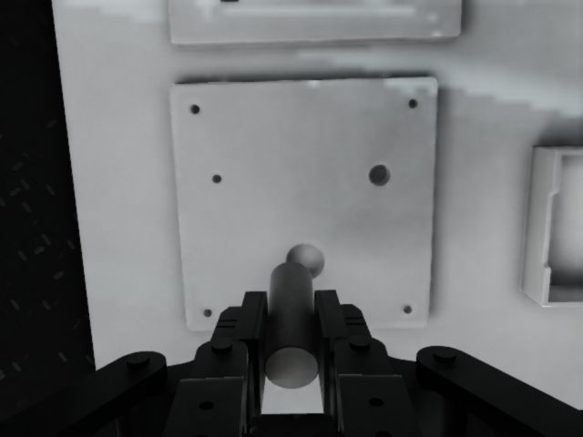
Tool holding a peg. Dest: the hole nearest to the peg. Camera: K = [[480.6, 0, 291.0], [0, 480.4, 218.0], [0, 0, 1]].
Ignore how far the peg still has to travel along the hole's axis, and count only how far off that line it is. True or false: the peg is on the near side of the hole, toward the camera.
True
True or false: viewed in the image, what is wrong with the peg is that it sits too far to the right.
False
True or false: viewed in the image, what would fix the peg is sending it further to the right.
True
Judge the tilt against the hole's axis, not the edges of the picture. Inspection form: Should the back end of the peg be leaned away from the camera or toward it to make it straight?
The back end should be leaned 12° toward the camera.
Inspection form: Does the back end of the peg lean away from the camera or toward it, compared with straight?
The back end leans 12° away from the camera.
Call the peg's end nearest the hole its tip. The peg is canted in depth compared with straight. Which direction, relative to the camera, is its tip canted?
Toward the camera
